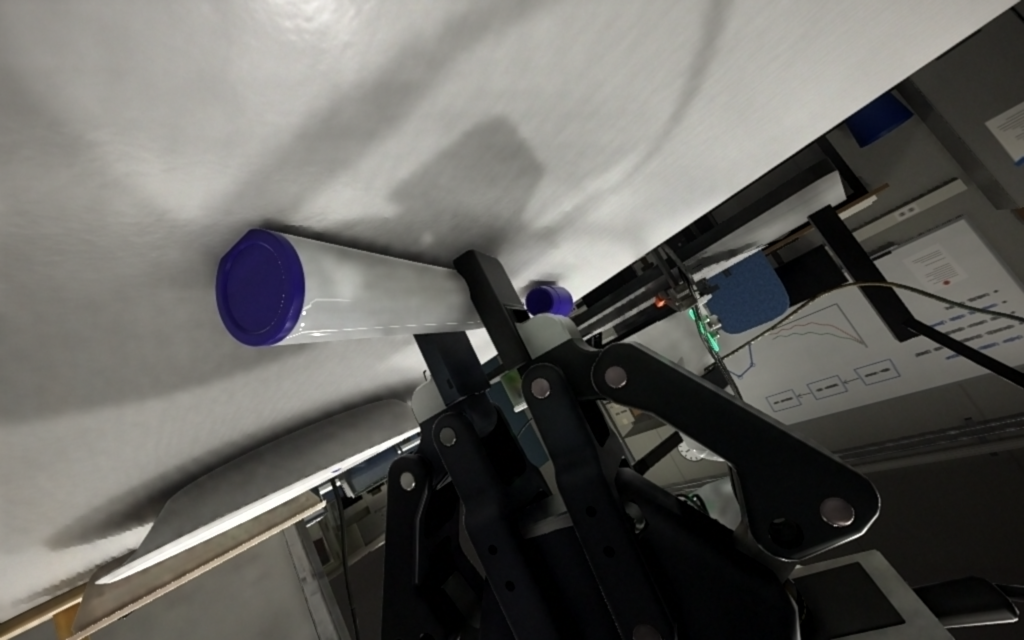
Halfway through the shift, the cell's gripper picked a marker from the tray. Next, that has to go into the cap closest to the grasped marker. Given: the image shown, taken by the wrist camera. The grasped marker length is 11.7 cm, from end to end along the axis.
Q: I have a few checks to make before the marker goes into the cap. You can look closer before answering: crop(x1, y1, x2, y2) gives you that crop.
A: crop(470, 270, 570, 370)
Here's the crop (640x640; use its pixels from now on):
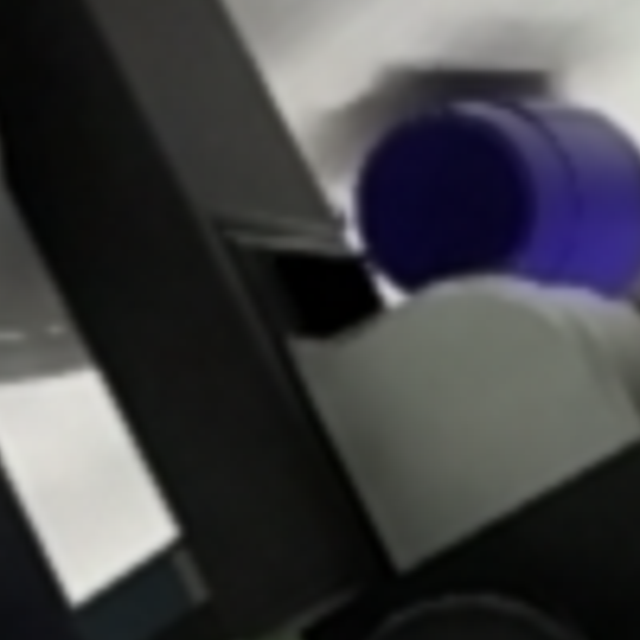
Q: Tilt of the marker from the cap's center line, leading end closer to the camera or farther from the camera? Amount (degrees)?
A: Unclear from this view: somewhere between 15 degrees closer and 26 degrees farther. I'd look again from closer, or from another side.
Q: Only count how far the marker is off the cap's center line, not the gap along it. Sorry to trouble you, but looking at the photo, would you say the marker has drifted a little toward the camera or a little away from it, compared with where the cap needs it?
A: away
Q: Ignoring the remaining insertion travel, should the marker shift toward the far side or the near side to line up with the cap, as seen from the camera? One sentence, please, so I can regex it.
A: It should shift toward the near side.
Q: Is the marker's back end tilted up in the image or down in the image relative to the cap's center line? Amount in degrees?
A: Can't tell exactly from this view: probably between 19 degrees up and 21 degrees down. A closer look or another angle would help.
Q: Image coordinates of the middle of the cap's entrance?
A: (442, 207)
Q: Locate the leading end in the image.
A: (330, 232)
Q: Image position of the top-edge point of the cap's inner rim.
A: (445, 122)
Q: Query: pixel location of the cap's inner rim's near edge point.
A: (524, 209)
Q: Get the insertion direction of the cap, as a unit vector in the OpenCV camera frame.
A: [0.40, -0.03, 0.92]
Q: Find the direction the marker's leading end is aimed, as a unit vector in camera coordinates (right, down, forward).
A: [0.38, -0.01, 0.92]
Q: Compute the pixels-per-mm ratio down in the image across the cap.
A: 13.5
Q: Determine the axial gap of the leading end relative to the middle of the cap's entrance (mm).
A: 15.0 mm
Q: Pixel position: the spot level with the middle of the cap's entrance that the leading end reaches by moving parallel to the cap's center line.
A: (406, 233)
